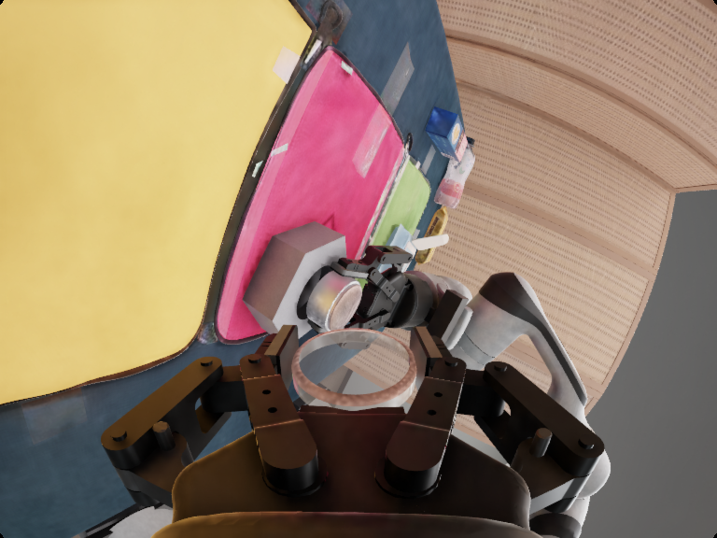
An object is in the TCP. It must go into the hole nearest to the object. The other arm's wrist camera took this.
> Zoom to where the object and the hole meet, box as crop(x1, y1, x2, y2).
crop(260, 220, 370, 330)
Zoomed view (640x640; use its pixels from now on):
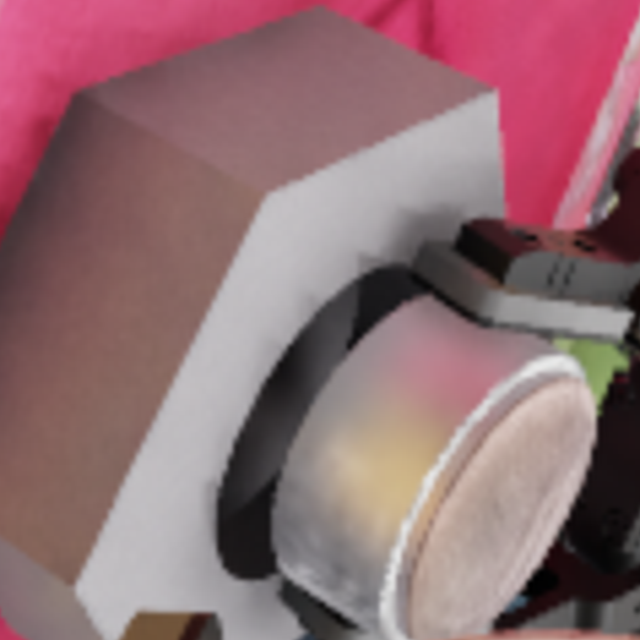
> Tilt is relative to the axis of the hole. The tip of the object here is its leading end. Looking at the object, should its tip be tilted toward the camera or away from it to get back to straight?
toward
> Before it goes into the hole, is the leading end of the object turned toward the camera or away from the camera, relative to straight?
away
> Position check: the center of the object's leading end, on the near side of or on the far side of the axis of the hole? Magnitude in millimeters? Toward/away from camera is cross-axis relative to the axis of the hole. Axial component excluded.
Unclear from this view: probably between 2 mm to the near side and 8 mm to the far side. I'd look again from closer, or from another side.
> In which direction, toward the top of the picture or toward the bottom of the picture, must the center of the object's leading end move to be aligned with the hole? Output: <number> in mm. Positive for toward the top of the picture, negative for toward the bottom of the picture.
-3
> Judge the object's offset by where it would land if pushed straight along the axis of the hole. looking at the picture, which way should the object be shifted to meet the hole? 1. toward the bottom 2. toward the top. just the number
1
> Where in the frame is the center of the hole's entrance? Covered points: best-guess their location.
[328, 425]
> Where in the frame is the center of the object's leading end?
[381, 439]
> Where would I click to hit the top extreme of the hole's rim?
[417, 271]
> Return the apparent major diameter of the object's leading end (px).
331 px
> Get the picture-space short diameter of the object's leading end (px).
146 px
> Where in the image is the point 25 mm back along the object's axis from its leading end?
[493, 509]
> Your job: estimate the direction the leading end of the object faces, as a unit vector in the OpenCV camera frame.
[-0.81, -0.43, 0.39]
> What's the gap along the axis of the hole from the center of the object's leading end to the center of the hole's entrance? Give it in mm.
10 mm
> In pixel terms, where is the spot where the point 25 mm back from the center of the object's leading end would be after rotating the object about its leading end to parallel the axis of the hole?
[498, 508]
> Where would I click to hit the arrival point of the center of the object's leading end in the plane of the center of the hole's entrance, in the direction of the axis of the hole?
[336, 413]
